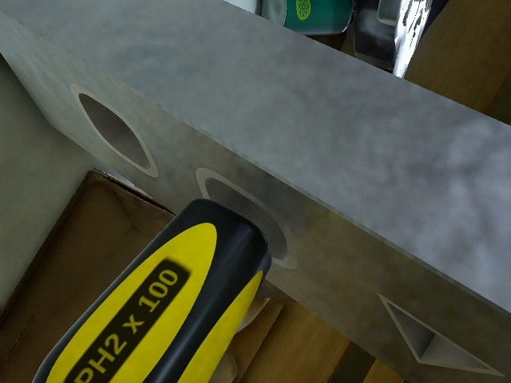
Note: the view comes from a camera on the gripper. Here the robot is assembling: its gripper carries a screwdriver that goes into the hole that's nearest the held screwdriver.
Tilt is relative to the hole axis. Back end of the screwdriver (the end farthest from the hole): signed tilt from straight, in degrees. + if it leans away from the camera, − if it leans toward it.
-2.5°

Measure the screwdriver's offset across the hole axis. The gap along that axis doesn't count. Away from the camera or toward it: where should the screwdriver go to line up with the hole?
Away from it
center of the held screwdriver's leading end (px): (238, 224)
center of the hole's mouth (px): (246, 220)
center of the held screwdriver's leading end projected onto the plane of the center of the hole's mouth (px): (255, 205)
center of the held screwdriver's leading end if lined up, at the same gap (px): (230, 237)
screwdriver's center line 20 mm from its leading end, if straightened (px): (179, 289)
